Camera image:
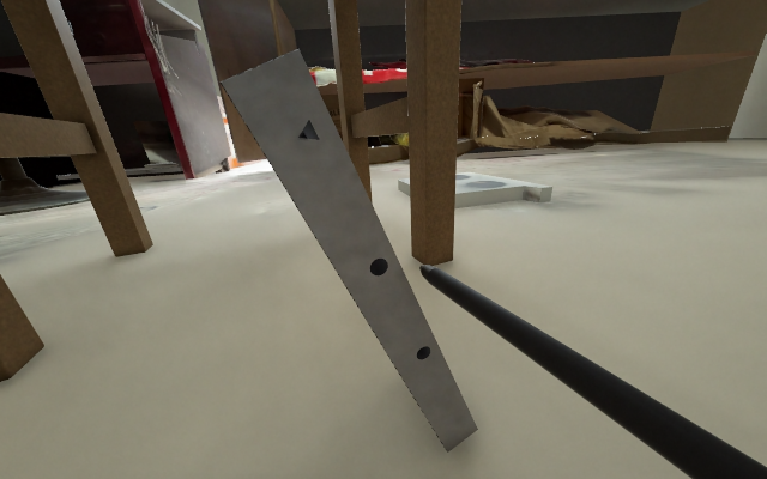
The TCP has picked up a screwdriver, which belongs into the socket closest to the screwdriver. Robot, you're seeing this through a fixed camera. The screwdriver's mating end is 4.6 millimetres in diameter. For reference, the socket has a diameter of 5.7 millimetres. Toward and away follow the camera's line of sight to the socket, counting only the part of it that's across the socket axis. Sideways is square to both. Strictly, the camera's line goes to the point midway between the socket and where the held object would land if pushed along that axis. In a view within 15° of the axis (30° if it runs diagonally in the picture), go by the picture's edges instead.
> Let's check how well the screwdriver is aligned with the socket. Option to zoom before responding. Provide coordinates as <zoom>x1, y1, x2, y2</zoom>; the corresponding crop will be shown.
<zoom>350, 200, 520, 370</zoom>
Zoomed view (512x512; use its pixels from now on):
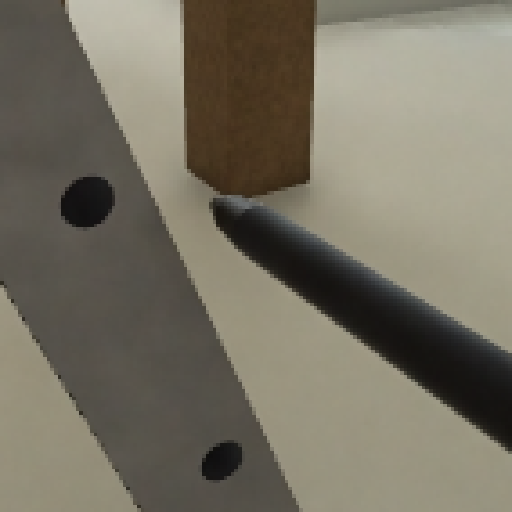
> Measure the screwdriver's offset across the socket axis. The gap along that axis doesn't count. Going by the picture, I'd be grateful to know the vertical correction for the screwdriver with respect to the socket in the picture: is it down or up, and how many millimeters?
Down, 8.6 mm
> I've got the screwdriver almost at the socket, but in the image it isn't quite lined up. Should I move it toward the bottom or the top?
bottom
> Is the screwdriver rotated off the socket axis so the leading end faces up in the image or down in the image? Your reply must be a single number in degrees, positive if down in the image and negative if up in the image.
3
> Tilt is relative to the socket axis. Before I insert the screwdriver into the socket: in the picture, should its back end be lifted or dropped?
Dropped
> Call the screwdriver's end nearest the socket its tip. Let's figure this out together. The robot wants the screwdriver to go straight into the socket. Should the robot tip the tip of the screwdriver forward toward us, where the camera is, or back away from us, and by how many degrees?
Forward toward us, 3 degrees.
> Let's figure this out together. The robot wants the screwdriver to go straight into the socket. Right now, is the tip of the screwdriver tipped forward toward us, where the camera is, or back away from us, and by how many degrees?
Back away from us, 3 degrees.
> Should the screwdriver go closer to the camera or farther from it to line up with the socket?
Closer
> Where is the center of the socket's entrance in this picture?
(87, 202)
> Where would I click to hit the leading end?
(216, 203)
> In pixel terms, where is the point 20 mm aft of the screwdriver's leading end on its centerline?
(352, 296)
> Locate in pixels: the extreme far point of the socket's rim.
(105, 219)
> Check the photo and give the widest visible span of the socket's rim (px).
58
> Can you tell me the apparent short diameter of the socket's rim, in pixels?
49
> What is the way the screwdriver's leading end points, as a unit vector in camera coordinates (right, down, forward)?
[-0.35, -0.23, 0.91]
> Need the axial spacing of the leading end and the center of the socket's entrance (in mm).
8.4
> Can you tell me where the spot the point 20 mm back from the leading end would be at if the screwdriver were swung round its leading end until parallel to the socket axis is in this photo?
(349, 316)
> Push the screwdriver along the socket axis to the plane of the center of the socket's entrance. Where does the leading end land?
(177, 170)
